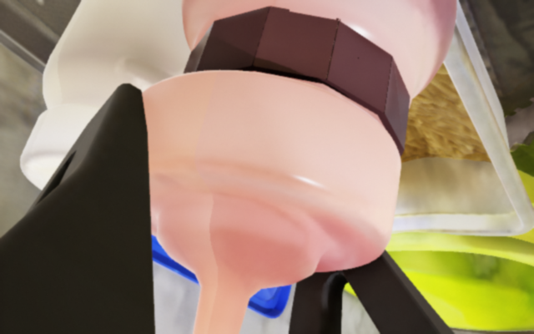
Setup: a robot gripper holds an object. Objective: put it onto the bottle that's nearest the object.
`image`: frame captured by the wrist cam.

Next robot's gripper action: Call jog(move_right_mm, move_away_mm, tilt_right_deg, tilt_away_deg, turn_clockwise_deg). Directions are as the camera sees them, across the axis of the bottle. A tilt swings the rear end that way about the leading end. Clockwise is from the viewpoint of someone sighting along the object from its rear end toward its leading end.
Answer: jog(4.2, 3.2, -1, 0, 0)

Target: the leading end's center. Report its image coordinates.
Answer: (260, 152)

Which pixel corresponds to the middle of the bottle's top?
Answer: (283, 143)

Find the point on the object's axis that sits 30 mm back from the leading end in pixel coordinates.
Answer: (226, 297)

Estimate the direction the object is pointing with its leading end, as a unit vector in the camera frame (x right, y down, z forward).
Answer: [0.20, -0.88, 0.44]

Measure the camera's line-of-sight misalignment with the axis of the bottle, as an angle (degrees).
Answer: 61°

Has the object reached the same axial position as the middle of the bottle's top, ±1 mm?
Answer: No

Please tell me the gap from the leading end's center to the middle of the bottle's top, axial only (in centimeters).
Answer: 0.53 cm

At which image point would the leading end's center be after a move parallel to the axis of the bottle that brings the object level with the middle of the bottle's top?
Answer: (265, 131)

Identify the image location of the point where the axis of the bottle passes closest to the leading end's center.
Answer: (278, 164)

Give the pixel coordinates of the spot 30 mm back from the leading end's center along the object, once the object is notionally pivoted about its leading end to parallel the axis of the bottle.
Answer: (223, 296)
